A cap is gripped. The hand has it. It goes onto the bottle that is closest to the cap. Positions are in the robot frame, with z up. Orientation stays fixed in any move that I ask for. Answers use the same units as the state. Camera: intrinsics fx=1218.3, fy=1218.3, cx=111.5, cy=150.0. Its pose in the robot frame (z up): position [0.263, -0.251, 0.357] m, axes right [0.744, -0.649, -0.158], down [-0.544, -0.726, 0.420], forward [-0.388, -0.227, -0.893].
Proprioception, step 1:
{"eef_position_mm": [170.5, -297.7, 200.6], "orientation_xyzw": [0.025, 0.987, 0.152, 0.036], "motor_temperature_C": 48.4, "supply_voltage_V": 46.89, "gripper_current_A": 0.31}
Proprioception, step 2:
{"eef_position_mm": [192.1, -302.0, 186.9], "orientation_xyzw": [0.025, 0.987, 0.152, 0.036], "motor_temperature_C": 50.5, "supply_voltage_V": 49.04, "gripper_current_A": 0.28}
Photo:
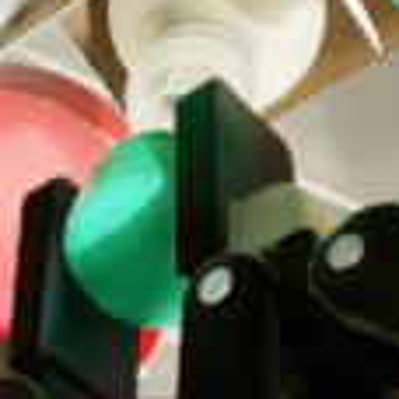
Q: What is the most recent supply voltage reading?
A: 49.04 V
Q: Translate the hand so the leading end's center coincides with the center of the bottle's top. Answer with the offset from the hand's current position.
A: [-0.4, 0.1, -24.5]
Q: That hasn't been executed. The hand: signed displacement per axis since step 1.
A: [21.6, -4.3, -13.7]
